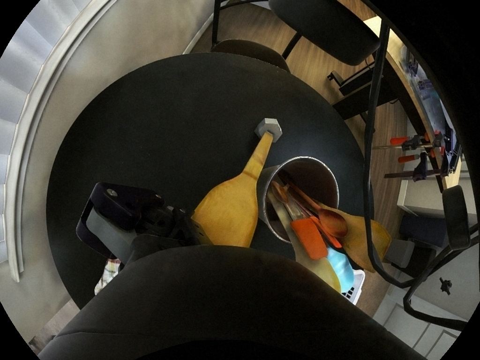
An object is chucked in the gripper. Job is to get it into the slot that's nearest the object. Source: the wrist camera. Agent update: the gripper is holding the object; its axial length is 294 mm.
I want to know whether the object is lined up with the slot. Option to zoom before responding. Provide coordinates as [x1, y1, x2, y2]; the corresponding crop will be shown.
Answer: [220, 70, 320, 170]
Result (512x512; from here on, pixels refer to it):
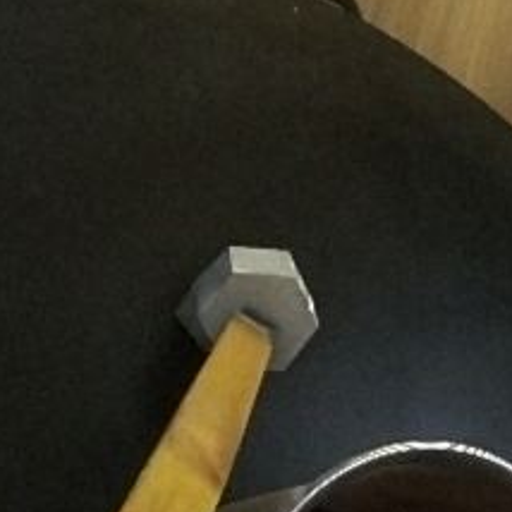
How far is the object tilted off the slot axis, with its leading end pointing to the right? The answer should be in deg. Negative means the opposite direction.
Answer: +11.4
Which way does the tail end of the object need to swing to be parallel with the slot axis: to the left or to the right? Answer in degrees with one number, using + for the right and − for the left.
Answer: +11.4
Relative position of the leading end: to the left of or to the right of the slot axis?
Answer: left
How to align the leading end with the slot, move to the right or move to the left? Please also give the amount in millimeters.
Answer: right, 3.3 mm
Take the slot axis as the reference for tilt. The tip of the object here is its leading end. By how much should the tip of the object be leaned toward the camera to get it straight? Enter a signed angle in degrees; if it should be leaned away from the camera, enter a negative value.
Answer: 7.0°
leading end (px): [251, 331]
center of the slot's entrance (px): [258, 322]
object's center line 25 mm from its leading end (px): [241, 352]
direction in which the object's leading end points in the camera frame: [0.30, -0.53, 0.79]
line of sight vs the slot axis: 24.2 degrees
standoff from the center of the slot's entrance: 2.7 mm
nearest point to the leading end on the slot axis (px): [259, 325]
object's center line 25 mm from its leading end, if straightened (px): [255, 358]
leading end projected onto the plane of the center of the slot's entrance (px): [251, 329]
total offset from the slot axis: 4.1 mm
